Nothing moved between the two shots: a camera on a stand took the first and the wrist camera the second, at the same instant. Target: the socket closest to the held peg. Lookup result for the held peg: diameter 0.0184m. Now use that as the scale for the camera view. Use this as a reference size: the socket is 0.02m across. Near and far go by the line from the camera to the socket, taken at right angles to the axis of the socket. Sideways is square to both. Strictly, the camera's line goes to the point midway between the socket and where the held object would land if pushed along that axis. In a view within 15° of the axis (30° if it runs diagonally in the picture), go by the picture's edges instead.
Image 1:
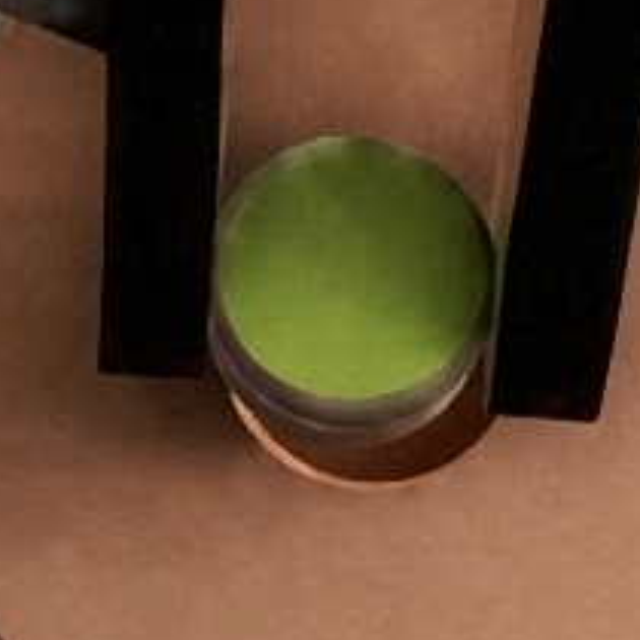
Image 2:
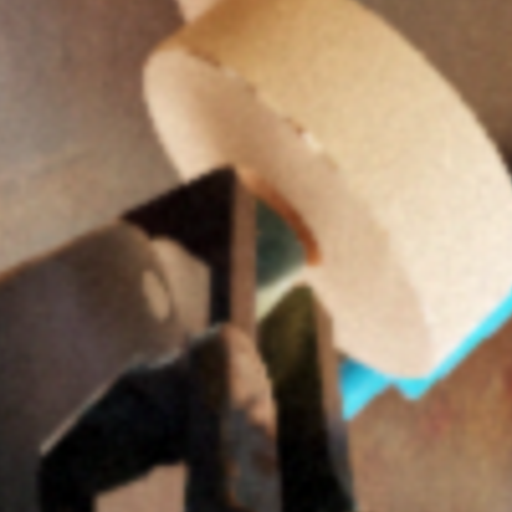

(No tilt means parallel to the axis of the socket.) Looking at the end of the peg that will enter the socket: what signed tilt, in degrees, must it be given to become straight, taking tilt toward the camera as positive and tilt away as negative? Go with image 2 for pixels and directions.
4°

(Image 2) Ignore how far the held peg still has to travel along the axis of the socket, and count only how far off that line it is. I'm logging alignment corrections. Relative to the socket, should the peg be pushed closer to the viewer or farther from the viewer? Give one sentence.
It should be pushed farther from the viewer.

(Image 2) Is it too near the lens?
Yes

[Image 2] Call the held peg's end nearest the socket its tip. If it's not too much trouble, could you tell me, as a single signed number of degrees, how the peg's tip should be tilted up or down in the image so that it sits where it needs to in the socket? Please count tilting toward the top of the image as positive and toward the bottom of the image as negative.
-6°

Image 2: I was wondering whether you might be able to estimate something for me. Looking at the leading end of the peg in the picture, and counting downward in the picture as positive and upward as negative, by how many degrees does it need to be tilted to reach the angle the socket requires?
+6°
